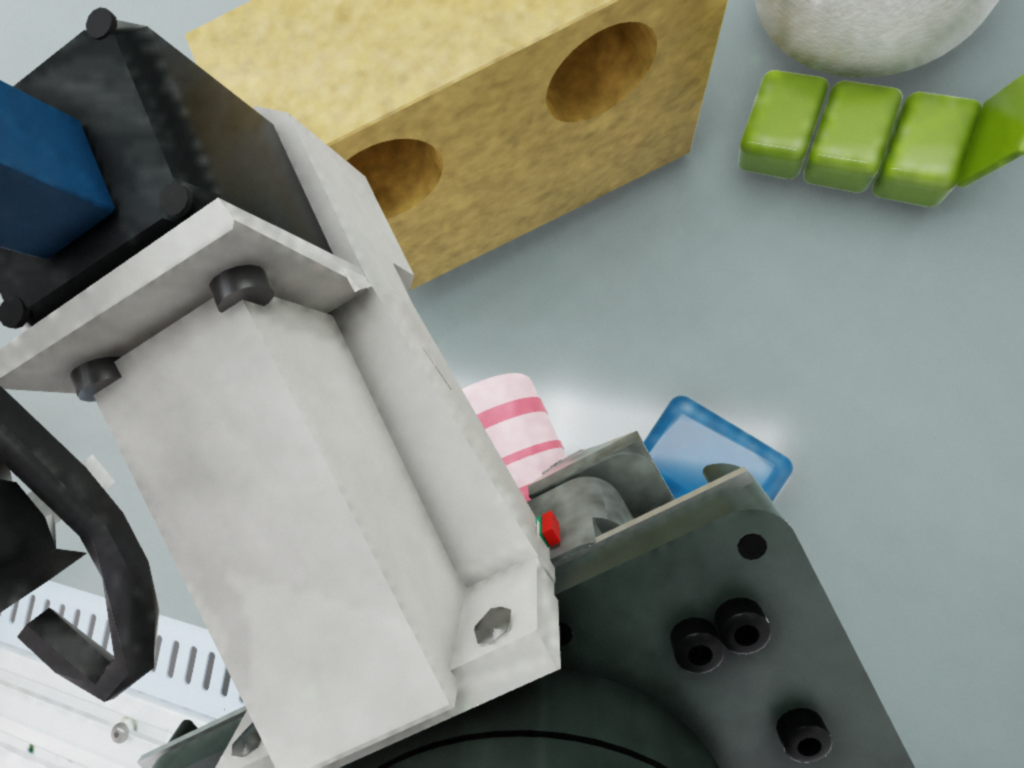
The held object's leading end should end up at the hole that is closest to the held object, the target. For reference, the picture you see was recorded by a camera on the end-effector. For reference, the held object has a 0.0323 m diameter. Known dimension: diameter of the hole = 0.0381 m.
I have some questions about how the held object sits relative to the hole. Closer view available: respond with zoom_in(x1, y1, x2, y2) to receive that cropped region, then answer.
zoom_in(140, 0, 730, 590)
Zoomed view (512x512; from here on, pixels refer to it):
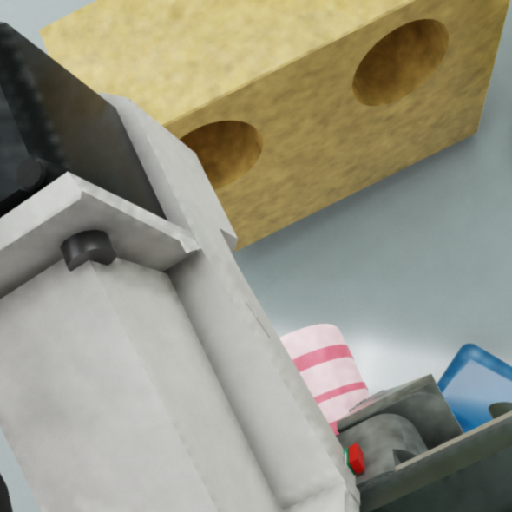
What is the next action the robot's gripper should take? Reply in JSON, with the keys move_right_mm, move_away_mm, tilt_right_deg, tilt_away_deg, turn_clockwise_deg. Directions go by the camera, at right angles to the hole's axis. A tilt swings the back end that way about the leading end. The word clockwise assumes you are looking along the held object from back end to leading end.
{"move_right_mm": 1.7, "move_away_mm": -1.7, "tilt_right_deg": 1, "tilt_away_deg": 1, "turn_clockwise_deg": 0}
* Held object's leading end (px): (293,343)
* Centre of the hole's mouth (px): (213,159)
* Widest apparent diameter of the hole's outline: 106 px
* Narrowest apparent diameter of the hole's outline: 64 px
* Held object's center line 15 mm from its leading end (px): (310,384)
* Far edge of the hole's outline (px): (225,185)
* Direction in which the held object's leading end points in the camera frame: [-0.40, -0.88, 0.26]
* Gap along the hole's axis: 0.0747 m
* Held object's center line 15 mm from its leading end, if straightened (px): (311,384)
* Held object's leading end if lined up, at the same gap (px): (297,340)
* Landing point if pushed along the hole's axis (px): (210,163)
